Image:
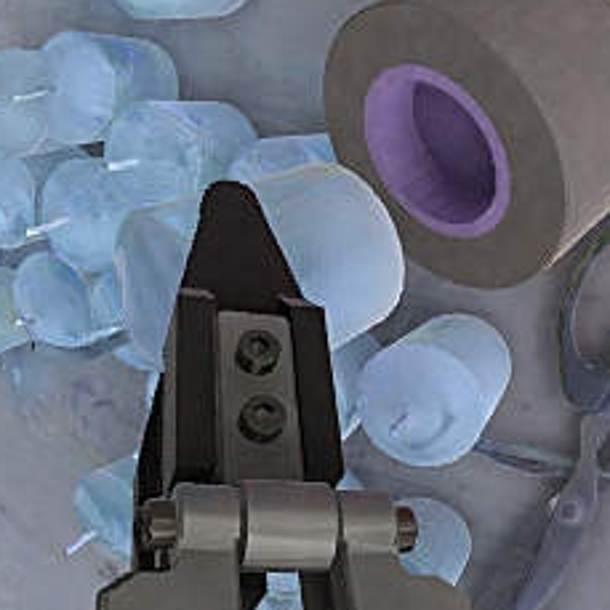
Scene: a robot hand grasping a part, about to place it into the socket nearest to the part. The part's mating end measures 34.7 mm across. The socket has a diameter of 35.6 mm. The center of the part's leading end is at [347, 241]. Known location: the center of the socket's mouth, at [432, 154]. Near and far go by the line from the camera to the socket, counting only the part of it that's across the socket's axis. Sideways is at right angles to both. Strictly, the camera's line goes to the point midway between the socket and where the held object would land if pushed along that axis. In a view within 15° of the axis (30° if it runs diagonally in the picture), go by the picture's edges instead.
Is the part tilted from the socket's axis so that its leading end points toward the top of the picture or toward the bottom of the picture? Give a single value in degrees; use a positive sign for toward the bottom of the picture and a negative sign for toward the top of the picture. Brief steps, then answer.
Leading end at [347, 241]
50 mm back along its center line: [119, 333]
If it were straight, that would be at [132, 372]
The difference has a component of 40.8 px toward the top of the picture
At about 6.01 px/mm, that's 40.8 / 6.01 = 6.8 mm
Its tail end leans asin(6.8 / 50) = 8° that way, so its leading end points toward the bottom of the picture
=> 8
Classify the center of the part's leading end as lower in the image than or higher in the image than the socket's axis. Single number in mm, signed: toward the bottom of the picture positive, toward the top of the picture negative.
5.5
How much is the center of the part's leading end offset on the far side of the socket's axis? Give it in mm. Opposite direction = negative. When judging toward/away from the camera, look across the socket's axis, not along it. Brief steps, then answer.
Leading end at [347, 241], socket at [432, 154]
Gap along the axis ≈ 34.8 mm
Pushed straight in, it lands at [461, 164]
Its miss has a component of 18.5 px nearer to the camera
Scale that way ≈ 2.93 px/mm
Offset = 18.5 / 2.93 = 6.3 mm
=> -6.3
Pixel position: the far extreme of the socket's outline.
[392, 181]
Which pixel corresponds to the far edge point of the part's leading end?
[306, 264]
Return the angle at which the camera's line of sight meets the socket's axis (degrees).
51
